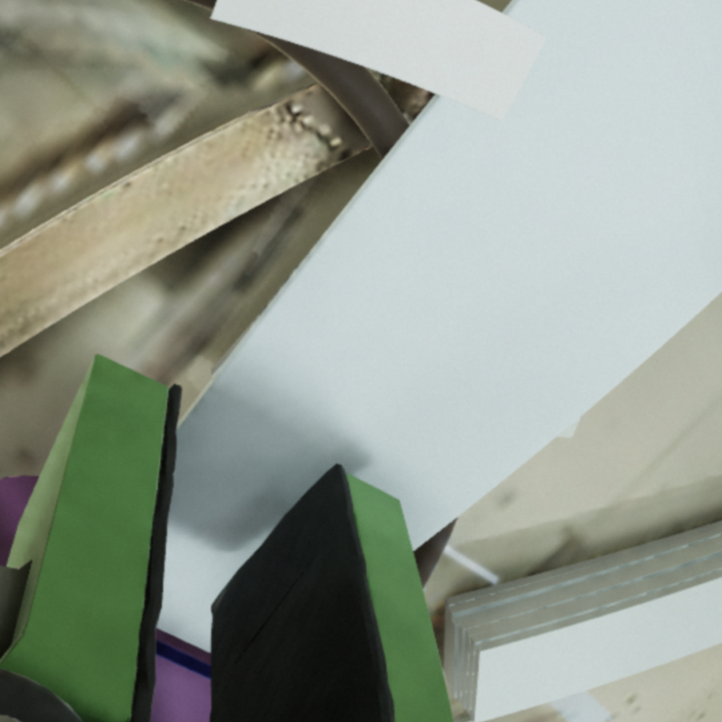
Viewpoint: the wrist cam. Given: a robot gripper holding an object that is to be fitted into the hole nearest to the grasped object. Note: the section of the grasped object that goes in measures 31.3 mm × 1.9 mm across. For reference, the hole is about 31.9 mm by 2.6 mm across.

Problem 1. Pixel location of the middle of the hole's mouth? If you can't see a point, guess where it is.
(146, 642)
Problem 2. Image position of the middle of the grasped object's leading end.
(160, 626)
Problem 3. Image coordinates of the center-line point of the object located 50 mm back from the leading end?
(396, 388)
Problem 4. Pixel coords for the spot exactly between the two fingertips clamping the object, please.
(202, 512)
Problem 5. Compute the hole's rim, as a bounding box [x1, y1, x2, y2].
[48, 589, 232, 688]
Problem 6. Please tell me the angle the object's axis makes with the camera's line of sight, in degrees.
41°
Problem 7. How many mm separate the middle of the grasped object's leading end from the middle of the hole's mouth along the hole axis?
2.2 mm
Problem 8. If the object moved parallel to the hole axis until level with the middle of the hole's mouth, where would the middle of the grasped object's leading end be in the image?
(150, 635)
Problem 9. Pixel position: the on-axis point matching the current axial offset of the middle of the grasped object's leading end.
(155, 633)
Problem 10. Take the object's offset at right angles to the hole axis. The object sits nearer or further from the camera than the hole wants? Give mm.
Further, 2.1 mm.
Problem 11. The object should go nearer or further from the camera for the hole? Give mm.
Nearer, 2.1 mm.
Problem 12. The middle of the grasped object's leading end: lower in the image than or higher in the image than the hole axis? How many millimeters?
Higher, 0.3 mm
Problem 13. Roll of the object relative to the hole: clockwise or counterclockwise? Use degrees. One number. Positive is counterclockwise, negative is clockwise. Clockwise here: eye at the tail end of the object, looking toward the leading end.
-7
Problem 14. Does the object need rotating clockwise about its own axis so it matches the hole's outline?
No
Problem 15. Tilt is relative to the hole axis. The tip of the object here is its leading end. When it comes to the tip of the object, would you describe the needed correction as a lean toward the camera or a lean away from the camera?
Toward
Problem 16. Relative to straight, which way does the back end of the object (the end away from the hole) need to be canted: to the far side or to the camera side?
Far side
